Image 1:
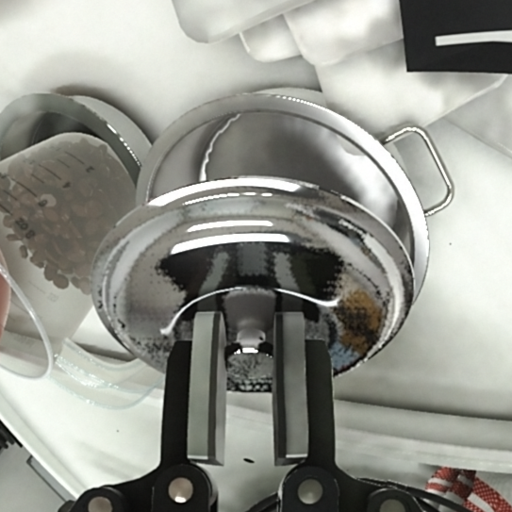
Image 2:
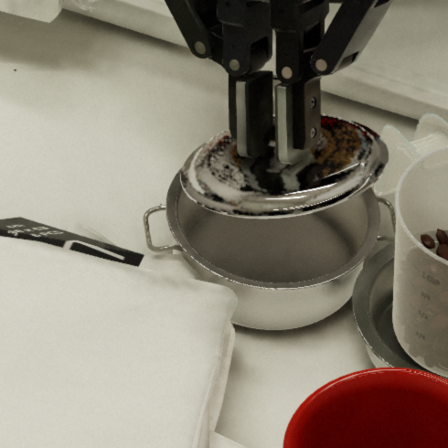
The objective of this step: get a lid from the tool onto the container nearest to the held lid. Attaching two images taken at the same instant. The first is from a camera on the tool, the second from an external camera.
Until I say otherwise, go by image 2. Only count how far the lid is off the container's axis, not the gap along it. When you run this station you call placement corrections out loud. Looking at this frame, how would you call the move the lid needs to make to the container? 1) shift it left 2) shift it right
1
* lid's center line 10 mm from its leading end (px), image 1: (251, 340)
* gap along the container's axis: 20.8 mm

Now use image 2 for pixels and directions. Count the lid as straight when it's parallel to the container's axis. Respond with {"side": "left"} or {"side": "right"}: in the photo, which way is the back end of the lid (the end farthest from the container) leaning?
{"side": "left"}
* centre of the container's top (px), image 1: (269, 248)
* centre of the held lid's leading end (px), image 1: (251, 312)
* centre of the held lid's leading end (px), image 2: (284, 166)
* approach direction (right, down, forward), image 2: [-0.12, 0.72, 0.68]
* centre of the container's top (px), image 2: (273, 210)
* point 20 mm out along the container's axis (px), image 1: (248, 286)
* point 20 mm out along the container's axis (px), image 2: (277, 180)

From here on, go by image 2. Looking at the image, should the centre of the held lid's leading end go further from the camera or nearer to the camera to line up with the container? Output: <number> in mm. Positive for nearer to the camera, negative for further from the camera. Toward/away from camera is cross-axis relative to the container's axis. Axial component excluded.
8.7
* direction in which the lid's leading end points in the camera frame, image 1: [0.03, -0.76, 0.65]

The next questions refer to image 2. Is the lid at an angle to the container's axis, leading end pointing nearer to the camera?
yes

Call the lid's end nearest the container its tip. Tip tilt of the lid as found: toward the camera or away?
As found, the tip is tilted 16° toward the camera.
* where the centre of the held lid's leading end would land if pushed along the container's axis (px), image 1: (272, 271)

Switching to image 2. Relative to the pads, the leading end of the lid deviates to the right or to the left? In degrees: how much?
Hard to tell from this view: probably between 65° left and 15° right. A closer look or another angle would help.
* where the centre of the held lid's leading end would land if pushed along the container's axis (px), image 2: (280, 198)
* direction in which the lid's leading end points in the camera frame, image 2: [0.10, 0.88, 0.46]
